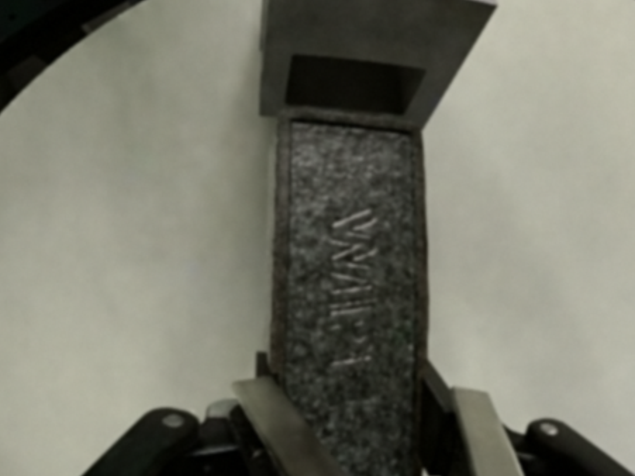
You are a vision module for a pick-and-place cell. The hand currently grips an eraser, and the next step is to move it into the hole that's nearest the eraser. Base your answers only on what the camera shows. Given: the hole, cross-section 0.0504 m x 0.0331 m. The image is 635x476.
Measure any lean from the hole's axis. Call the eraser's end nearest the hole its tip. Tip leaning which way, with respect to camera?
Toward the camera.
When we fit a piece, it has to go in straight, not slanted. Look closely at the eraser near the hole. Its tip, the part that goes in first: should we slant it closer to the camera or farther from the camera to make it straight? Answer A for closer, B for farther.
B
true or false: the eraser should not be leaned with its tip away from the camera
false
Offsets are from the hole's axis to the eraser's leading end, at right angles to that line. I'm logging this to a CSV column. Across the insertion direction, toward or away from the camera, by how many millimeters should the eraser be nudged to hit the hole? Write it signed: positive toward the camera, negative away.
-8.5
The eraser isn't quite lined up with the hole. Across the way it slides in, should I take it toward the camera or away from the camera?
away
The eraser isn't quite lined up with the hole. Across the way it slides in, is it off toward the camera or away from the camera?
toward
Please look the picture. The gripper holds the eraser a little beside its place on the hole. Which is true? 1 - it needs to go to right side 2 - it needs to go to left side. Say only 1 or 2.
1
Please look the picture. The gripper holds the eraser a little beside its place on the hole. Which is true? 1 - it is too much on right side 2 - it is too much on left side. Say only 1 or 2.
2
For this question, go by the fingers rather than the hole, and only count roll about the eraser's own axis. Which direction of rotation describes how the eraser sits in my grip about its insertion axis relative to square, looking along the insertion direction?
Clockwise
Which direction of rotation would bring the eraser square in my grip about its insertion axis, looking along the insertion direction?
Counterclockwise
